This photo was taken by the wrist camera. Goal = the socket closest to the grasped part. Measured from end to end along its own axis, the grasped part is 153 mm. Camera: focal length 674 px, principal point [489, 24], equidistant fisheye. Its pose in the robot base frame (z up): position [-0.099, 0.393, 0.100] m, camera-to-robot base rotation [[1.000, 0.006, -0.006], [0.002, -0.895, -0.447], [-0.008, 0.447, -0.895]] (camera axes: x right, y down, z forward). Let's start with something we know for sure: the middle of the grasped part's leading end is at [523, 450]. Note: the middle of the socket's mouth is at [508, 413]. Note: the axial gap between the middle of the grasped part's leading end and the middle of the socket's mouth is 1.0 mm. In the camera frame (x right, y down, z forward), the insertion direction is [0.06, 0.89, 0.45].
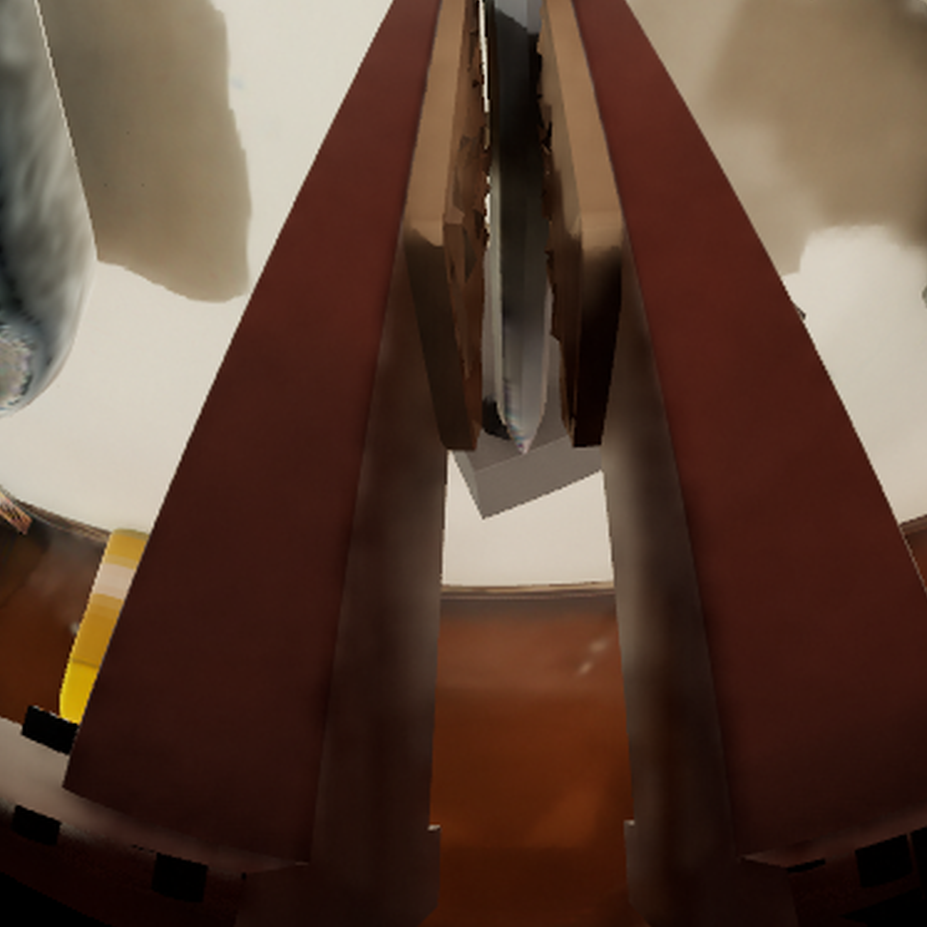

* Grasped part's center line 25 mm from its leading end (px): [520, 375]
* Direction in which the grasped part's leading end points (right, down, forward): [0.05, 0.90, 0.44]
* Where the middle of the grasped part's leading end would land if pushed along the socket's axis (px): [523, 452]
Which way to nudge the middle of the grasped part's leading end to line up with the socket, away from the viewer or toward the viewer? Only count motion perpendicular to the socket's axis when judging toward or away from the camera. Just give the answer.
Away
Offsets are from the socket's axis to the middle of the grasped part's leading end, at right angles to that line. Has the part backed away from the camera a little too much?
No
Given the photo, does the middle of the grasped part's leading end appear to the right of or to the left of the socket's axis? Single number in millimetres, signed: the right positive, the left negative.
2
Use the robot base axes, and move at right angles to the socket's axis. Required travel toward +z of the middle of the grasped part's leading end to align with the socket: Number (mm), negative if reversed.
-9
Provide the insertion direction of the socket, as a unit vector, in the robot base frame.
[0.06, -1.00, 0.00]
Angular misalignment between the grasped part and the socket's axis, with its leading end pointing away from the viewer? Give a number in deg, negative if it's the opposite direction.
-0.4
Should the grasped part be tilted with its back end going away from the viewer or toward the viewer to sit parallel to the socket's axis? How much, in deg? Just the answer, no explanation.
0.4 degrees toward
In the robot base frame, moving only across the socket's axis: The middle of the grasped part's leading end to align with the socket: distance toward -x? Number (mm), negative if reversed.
3
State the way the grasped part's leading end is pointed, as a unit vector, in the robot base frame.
[0.06, -1.00, 0.01]
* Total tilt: 0.5 degrees
